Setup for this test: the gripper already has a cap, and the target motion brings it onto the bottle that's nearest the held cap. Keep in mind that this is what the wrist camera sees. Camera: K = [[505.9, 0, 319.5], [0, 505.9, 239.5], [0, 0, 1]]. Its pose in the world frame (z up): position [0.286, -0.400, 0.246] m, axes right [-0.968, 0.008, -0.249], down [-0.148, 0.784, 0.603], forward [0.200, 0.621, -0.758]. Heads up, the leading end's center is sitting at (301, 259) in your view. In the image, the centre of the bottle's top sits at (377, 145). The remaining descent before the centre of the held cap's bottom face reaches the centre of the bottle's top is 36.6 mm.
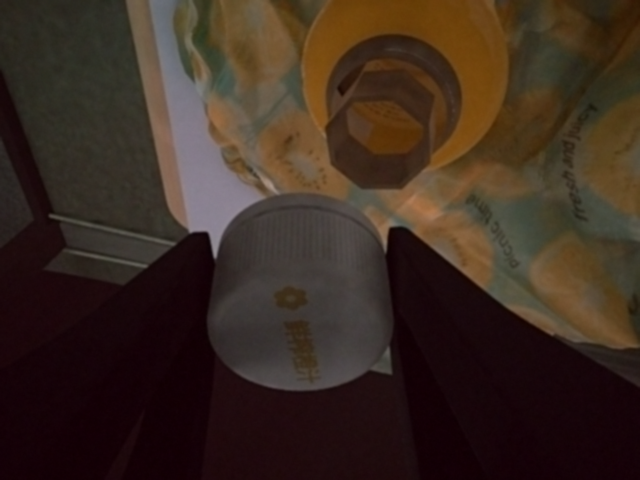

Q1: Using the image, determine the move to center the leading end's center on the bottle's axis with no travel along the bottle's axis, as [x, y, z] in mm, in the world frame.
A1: [-7.9, -6.1, 0.0]
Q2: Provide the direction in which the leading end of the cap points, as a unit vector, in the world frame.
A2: [0.27, -0.03, -0.96]
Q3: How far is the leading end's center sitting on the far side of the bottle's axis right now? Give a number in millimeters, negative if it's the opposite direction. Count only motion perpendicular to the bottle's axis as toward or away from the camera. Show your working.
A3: Leading end at (301, 259), bottle at (377, 145)
Gap along the axis ≈ 36.6 mm
Pushed straight on, it lands at (343, 164)
Its miss has a component of 30.1 px to the far side
Scale that way ≈ 3.69 px/mm
Offset = 30.1 / 3.69 = 8.2 mm
Answer: 8.2
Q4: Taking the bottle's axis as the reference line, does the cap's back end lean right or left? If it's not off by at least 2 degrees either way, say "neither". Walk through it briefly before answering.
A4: Leading end at (301, 259)
10 mm back along its center line: (301, 298)
If it were straight, that would be at (286, 295)
The difference has a component of 15.1 px right
At about 5.77 px/mm, that's 15.1 / 5.77 = 2.6 mm
Its back end leans asin(2.6 / 10) = 15° that way, so its leading end points left
Answer: Right
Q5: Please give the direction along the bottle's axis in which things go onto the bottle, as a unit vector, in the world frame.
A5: [0.00, 0.00, -1.00]
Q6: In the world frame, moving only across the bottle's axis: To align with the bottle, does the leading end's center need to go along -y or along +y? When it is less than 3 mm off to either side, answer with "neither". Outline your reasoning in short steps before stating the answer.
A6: Move right ≈ 5.8 mm, along [-0.96, 0.29, 0.00]
Move to the far side ≈ -8.2 mm, along [0.29, 0.96, 0.00]
y: 5.8 × 0.29 + -8.2 × 0.96 = -6.2 mm
Answer: -y
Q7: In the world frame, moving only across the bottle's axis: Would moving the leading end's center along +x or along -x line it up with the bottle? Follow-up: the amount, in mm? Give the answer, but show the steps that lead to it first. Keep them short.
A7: Move right ≈ 5.8 mm, along [-0.96, 0.29, 0.00]
Move to the far side ≈ -8.2 mm, along [0.29, 0.96, 0.00]
x: 5.8 × -0.96 + -8.2 × 0.29 = -7.9 mm
Answer: -x, 7.9 mm
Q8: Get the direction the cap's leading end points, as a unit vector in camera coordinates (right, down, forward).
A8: [-0.02, -0.64, 0.77]
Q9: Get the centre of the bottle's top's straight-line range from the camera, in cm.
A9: 12.0 cm
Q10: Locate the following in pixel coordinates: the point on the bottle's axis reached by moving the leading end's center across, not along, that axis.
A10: (343, 240)
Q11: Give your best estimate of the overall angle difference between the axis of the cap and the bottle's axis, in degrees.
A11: 15 degrees
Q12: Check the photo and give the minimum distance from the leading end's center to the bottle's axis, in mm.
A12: 10.0 mm
